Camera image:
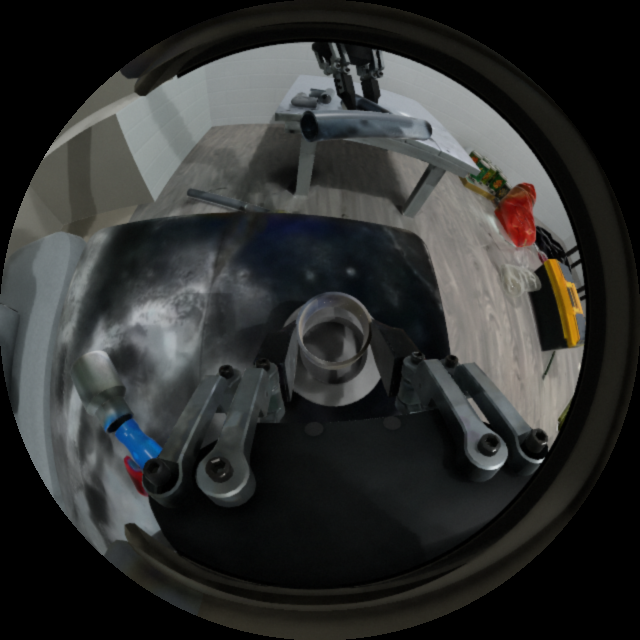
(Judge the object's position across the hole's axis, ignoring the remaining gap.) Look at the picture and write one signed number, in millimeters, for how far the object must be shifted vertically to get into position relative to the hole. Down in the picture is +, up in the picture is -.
+7.8 mm
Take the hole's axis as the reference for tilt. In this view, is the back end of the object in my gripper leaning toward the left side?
Yes
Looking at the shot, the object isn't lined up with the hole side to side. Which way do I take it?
Right
